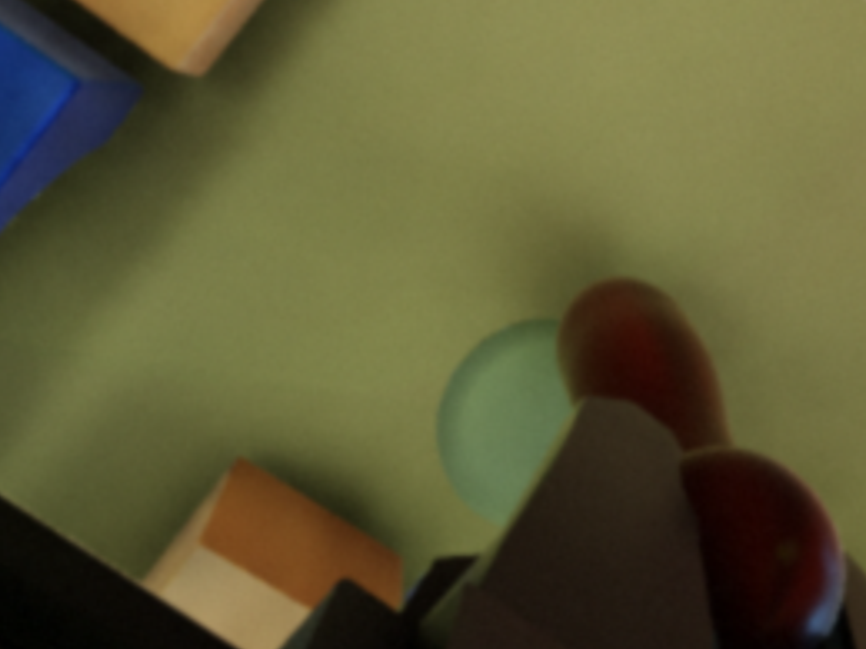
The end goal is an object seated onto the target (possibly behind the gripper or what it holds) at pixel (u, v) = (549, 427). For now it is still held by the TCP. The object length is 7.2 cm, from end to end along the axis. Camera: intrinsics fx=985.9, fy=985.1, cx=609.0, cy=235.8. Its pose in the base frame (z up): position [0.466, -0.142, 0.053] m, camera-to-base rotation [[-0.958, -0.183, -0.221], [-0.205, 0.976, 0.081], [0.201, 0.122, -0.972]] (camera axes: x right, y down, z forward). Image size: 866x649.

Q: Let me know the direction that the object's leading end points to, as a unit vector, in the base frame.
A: [-0.05, -0.09, -1.00]
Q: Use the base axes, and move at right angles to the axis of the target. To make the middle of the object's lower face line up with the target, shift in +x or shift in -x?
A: +x
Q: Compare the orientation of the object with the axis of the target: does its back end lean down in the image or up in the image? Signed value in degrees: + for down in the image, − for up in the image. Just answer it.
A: 4
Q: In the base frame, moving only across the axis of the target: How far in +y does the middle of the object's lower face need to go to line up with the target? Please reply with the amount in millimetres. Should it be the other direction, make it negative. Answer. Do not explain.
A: 18.2
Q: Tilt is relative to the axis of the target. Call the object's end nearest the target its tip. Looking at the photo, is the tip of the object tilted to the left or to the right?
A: To the right.
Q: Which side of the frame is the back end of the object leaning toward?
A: Left
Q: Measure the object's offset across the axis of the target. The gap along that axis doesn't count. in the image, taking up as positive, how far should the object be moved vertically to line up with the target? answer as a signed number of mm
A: -16.8 mm
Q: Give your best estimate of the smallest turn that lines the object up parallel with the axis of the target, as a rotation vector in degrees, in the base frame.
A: [5, -3, 0]
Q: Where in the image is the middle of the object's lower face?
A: (617, 333)
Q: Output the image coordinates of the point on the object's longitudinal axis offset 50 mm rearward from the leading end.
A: (695, 491)
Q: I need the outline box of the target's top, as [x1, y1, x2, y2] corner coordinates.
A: [437, 318, 656, 534]
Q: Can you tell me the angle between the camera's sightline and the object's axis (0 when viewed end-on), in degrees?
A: 19 degrees
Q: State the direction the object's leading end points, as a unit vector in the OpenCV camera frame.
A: [-0.14, -0.20, 0.97]
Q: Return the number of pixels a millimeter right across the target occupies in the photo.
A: 6.5
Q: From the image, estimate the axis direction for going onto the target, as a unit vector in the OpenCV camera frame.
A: [-0.20, -0.12, 0.97]
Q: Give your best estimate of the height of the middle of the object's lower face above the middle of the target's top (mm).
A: 11.1 mm
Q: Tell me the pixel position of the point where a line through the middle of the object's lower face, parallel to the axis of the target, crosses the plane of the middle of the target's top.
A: (602, 317)
